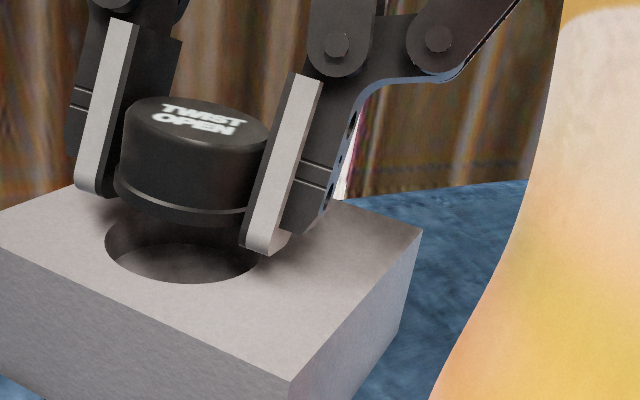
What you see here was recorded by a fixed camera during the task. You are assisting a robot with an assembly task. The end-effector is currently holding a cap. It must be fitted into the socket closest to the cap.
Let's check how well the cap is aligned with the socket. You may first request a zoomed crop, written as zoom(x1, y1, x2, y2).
zoom(0, 60, 340, 400)
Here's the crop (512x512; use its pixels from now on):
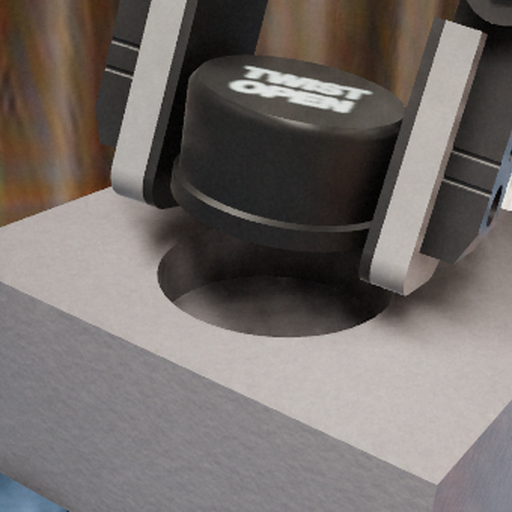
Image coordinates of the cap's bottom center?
[287, 199]
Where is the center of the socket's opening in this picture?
[279, 274]
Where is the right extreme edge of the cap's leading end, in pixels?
[396, 217]
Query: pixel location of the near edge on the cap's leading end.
[283, 249]
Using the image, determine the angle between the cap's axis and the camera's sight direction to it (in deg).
67 degrees
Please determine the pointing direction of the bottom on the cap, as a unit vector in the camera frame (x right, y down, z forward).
[-0.24, 0.90, 0.37]
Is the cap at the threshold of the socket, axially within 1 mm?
no
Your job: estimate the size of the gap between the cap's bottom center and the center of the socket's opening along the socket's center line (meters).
0.0126 m
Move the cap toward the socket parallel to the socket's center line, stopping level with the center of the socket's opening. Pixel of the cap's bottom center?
[280, 274]
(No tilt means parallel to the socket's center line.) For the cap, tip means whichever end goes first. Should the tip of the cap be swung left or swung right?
It should be swung right.
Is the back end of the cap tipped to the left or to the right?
right
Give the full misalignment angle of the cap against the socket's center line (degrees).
5 degrees
